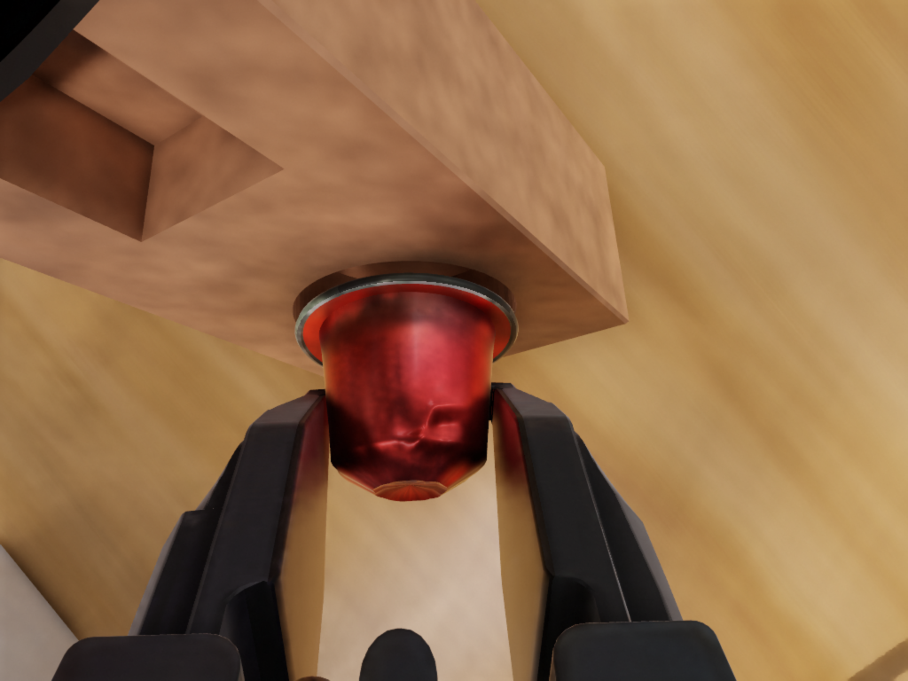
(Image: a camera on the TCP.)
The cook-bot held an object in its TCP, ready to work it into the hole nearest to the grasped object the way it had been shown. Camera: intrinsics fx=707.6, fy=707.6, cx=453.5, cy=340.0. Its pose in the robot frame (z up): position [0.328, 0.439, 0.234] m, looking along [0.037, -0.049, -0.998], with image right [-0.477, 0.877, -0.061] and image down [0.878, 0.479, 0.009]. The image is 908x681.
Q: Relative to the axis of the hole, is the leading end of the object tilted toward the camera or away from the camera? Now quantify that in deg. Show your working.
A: If it were straight, the object would be seen about 67° from end-on
It's seen about 61° from end-on
Its tail end leans 67 - 61 = 6° toward the camera, so its leading end points away from the camera
=> away, 6°
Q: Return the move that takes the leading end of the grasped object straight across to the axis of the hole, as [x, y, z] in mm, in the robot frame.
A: [1.4, 0.1, -3.0]
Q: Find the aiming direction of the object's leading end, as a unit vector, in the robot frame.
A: [-0.73, -0.49, -0.47]
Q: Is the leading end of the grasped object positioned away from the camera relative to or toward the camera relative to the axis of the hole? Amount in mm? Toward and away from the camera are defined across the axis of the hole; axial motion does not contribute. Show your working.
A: Leading end at [407, 331], hole at [405, 314]
Gap along the axis ≈ 4.6 mm
Pushed straight in, it lands at [407, 306]
Its miss has a component of 8.1 px toward the camera
Scale that way ≈ 2.44 px/mm
Offset = 8.1 / 2.44 = 3.3 mm
=> toward, 3.3 mm
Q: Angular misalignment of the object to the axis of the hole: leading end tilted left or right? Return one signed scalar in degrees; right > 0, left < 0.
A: 1
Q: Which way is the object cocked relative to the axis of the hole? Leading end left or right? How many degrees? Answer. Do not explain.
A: right, 1°
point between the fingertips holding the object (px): [410, 400]
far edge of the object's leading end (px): [408, 378]
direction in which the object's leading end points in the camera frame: [-0.05, -0.88, 0.47]
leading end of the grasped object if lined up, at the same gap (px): [406, 338]
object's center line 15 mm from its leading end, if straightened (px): [410, 416]
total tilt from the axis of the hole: 6°
